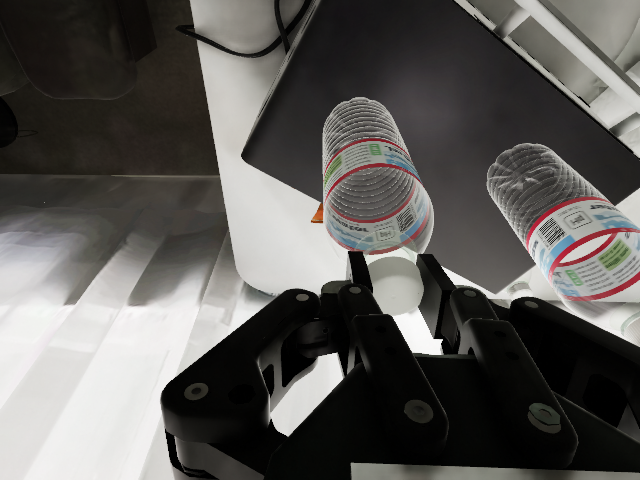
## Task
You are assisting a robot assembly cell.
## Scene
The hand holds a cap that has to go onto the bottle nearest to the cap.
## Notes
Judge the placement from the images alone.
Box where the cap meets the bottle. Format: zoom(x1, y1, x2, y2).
zoom(330, 210, 440, 320)
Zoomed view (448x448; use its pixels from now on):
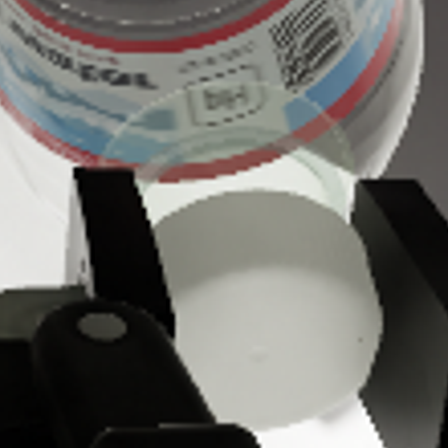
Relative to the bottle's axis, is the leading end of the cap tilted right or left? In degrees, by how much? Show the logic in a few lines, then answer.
Leading end at (243, 281)
10 mm back along its center line: (256, 346)
If it were straight, that would be at (256, 347)
The difference has a component of 0.2 px right
At about 9.44 px/mm, that's 0.2 / 9.44 = 0.0 mm
Its tail end leans asin(0.0 / 10) = 0° that way
Answer: 0°
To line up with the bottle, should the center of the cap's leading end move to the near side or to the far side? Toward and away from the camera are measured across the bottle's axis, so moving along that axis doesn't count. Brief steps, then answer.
Leading end at (243, 281), bottle at (231, 225)
Gap along the axis ≈ 13.3 mm
Pushed straight on, it lands at (227, 204)
Its miss has a component of 21.2 px to the near side
Scale that way ≈ 6.12 px/mm
Offset = 21.2 / 6.12 = 3.5 mm
Answer: Far side
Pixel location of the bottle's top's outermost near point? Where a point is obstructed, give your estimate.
(213, 136)
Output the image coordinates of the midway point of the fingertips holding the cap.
(233, 246)
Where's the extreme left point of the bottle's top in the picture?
(115, 246)
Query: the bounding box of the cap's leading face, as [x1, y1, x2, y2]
[121, 189, 367, 365]
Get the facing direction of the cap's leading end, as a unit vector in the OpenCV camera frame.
[0.01, -0.61, 0.79]
